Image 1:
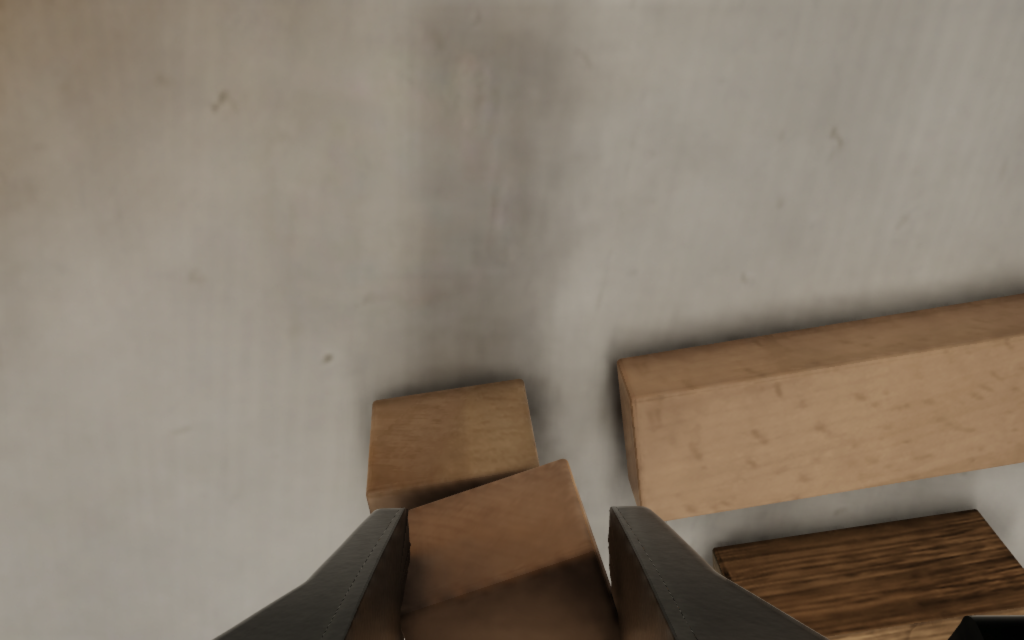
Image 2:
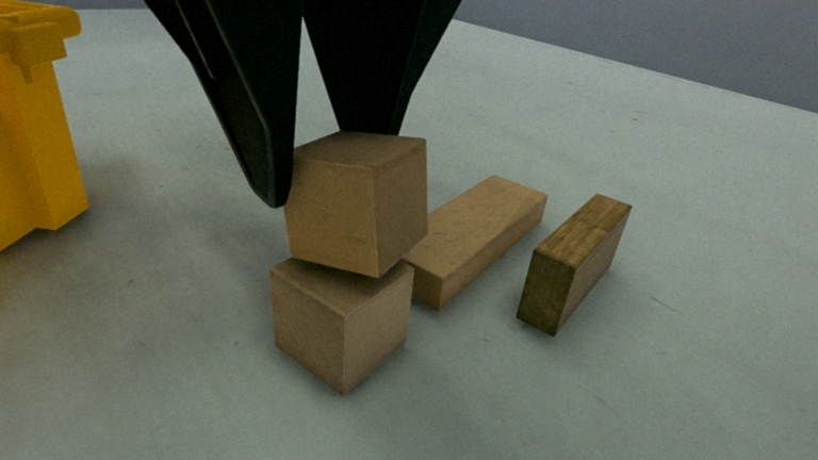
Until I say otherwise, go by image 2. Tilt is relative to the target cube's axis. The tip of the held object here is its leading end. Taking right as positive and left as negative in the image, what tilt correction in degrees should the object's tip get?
-6°

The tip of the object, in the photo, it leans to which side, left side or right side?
right

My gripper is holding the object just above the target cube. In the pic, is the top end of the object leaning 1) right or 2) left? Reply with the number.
2

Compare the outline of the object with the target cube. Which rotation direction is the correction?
Clockwise

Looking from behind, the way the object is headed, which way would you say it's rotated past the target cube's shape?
Counterclockwise.

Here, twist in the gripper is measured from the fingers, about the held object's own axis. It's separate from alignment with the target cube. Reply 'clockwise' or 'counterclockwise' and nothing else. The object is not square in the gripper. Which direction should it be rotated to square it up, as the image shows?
clockwise

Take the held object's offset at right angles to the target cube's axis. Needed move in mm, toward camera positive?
5.7 mm

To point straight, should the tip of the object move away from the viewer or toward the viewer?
away

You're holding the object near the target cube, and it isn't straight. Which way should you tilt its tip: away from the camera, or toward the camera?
away

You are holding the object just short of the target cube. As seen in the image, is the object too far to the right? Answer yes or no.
Yes

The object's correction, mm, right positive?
-5.0 mm

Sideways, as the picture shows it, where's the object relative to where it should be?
Too far right
